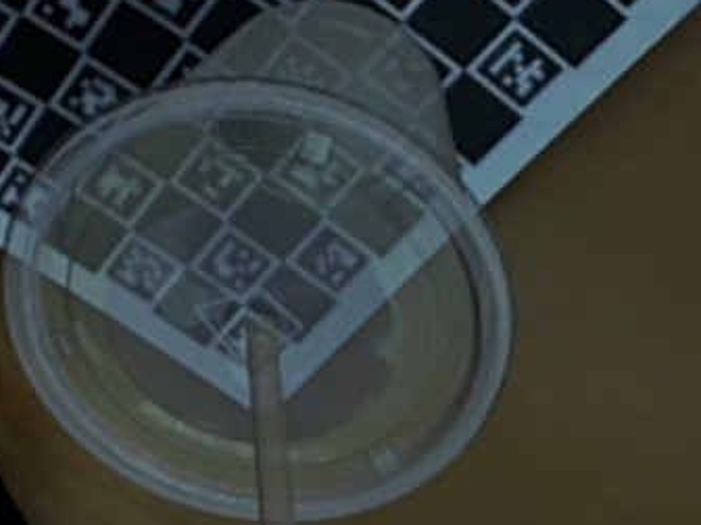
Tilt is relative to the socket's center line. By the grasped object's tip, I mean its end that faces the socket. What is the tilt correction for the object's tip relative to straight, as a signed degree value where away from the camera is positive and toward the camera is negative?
+5°
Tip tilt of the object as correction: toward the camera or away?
As correction, the tip should be tilted 5° away from the camera.
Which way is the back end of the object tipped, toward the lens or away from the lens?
Away from the lens
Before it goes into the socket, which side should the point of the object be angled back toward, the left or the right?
It should be angled back toward the right.
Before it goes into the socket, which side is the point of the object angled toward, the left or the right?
It's angled toward the left.
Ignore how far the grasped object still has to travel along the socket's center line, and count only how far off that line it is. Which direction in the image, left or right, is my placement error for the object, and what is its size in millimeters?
Right, 2.8 mm
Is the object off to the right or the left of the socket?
It's off to the right.
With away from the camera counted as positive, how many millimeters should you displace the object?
3.0 mm
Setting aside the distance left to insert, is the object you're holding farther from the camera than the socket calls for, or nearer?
Nearer
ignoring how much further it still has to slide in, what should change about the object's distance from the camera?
make it farther
